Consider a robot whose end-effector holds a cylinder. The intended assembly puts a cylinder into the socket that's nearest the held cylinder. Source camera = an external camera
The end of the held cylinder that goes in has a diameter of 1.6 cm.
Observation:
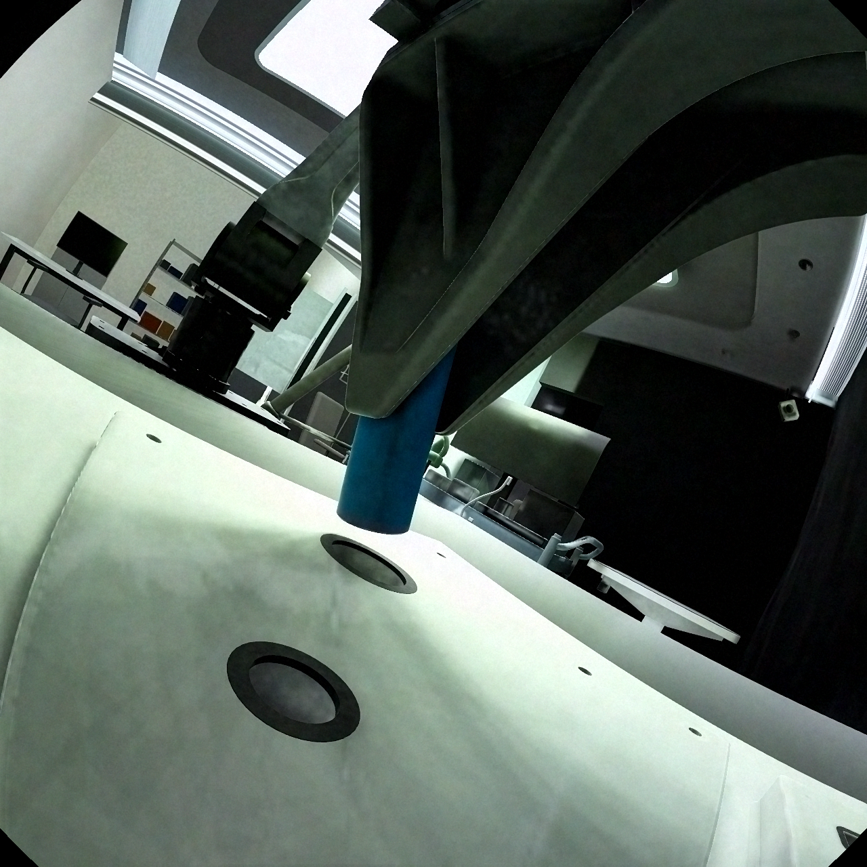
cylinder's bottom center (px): (372, 522)
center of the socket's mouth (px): (369, 562)
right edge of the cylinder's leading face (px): (408, 532)
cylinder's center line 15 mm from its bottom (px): (389, 454)
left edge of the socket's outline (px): (332, 541)
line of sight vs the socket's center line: 73.8°
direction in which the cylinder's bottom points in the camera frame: [-0.26, 0.97, -0.01]

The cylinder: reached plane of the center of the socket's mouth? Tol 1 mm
no
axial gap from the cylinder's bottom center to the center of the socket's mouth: 6.7 mm
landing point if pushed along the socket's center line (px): (357, 548)
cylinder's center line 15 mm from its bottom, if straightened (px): (406, 461)

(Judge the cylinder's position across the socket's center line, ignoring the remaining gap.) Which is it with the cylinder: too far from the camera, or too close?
Too far from the camera, 5.0 mm.

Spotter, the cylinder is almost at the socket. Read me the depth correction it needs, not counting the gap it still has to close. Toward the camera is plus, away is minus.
+5.0 mm

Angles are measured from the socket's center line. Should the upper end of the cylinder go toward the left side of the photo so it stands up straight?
No

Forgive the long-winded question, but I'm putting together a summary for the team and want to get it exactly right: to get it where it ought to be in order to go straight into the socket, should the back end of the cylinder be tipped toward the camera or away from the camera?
Away

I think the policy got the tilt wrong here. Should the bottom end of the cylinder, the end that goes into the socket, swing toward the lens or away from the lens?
toward
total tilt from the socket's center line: 14.8°
